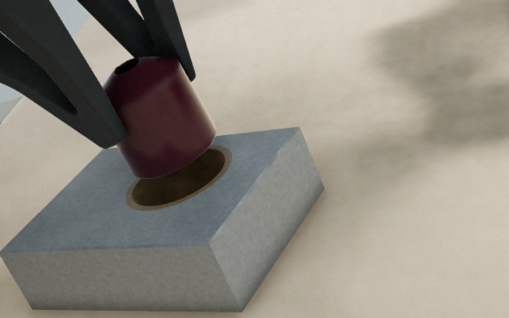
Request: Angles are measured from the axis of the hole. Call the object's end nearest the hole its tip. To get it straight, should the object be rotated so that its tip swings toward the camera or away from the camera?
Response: Toward the camera

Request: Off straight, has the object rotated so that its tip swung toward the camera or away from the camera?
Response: Away from the camera

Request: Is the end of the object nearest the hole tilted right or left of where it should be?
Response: right

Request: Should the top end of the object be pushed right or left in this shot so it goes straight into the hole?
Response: Right.

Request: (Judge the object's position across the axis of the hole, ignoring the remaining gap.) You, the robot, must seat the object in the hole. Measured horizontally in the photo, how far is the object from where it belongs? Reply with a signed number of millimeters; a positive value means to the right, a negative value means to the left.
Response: +2.4 mm

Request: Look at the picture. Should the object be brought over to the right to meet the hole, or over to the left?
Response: left

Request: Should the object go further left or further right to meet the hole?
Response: left

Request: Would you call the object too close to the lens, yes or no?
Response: No

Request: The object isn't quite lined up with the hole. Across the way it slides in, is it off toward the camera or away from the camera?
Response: away
